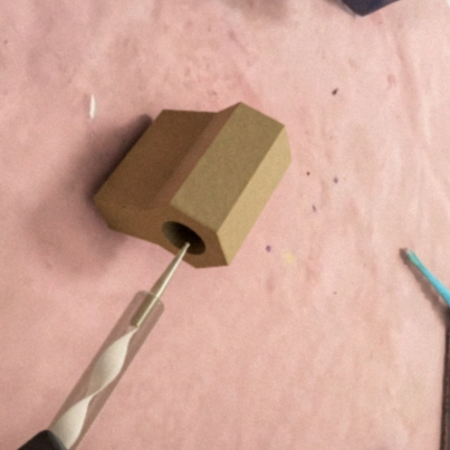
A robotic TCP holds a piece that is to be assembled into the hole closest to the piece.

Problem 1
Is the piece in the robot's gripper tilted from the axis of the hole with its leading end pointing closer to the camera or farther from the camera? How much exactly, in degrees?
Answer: closer, 6 degrees
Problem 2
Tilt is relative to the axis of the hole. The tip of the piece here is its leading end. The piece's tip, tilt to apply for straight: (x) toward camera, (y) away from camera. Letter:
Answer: y
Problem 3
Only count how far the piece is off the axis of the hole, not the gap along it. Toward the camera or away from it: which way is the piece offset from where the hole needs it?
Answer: Toward
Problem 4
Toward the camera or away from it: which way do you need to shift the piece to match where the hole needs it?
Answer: Away
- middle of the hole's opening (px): (183, 238)
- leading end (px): (188, 242)
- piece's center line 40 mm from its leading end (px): (96, 384)
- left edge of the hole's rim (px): (162, 224)
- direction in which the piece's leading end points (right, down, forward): [0.57, -0.74, 0.36]
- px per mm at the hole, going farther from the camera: 1.8
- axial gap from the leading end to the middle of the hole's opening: 4.9 mm
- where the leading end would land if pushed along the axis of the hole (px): (198, 228)
